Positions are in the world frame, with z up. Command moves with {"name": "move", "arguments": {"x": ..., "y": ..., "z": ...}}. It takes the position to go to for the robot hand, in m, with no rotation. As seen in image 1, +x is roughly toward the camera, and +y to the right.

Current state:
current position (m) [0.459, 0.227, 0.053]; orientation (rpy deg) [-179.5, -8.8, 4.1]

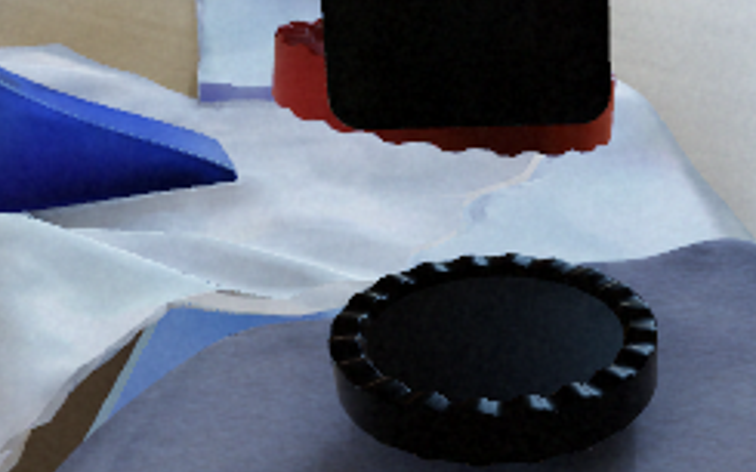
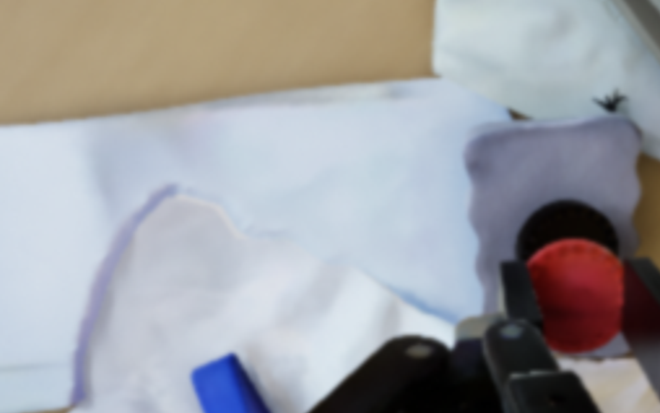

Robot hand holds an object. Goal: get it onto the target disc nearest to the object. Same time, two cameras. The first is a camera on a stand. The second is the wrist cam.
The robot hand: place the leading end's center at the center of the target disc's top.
{"name": "move", "arguments": {"x": 0.464, "y": 0.231, "z": 0.034}}
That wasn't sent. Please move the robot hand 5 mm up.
{"name": "move", "arguments": {"x": 0.459, "y": 0.227, "z": 0.058}}
